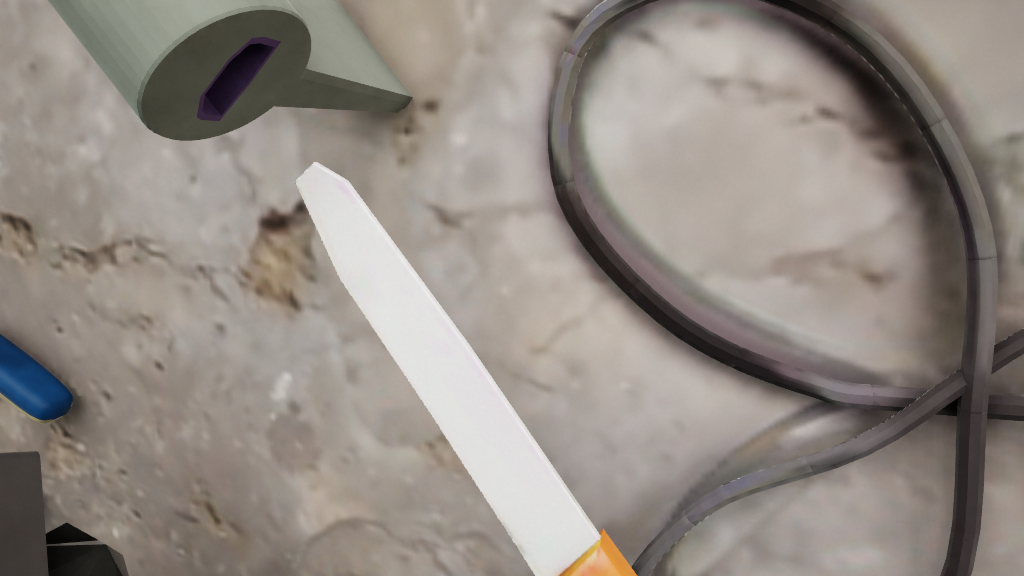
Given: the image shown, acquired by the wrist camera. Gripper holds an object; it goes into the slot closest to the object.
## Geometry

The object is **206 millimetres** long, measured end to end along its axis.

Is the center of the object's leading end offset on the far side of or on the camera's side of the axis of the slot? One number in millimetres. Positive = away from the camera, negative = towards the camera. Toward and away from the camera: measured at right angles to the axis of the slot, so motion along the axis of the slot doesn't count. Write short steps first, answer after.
Leading end at (305, 171), slot at (233, 80)
Gap along the axis ≈ 18.1 mm
Pushed straight in, it lands at (253, 104)
Its miss has a component of 31.5 px away from the camera
Scale that way ≈ 2.66 px/mm
Offset = 31.5 / 2.66 = 11.8 mm
Answer: 11.8
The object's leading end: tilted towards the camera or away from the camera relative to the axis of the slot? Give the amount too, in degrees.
Towards, 1 degree
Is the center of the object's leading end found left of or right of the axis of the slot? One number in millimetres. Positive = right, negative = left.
0.3
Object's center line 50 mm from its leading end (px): (438, 363)
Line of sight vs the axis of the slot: 60 degrees
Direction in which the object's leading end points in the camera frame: [-0.56, -0.83, -0.01]
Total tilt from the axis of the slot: 4 degrees
